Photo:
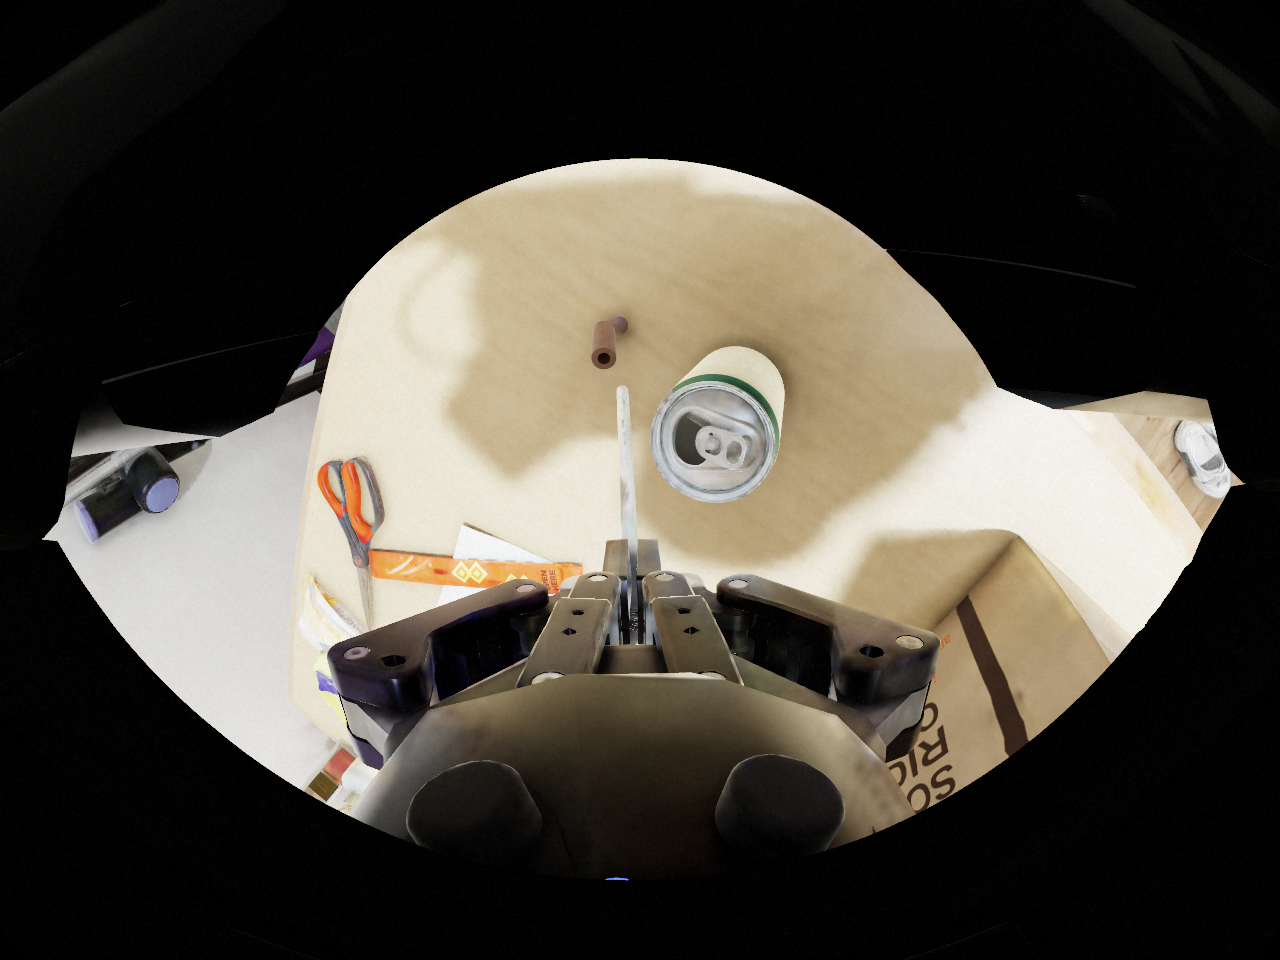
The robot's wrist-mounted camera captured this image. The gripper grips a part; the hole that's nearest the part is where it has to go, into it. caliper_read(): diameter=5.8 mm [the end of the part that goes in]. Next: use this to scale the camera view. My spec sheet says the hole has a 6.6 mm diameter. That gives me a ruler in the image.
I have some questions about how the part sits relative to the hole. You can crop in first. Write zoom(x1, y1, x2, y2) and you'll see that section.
zoom(570, 340, 680, 450)
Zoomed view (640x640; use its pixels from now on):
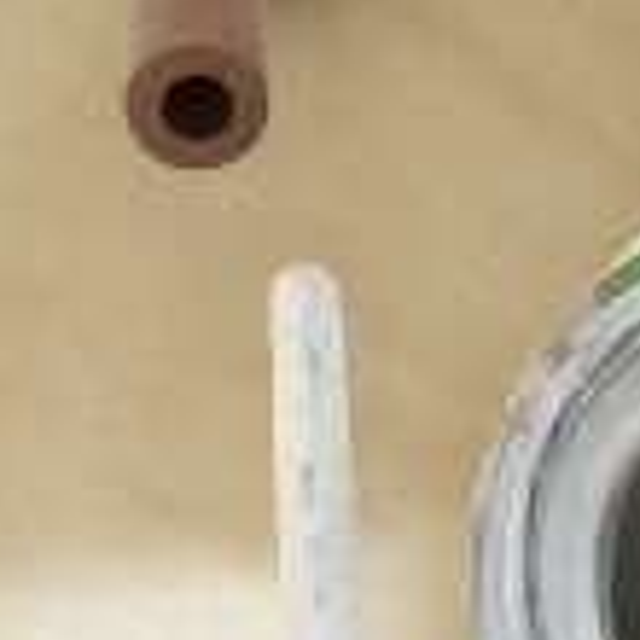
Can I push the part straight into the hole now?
Not yet. Move the part 8.9 mm to the left and 11.7 mm toward the viewer. Then slide it straight in.
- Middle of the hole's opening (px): (197, 107)
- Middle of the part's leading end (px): (304, 293)
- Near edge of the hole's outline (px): (195, 74)
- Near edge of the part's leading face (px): (304, 265)
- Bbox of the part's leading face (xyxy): [271, 265, 337, 322]
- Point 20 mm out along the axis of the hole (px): (197, 214)
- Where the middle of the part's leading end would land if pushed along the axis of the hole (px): (300, 219)
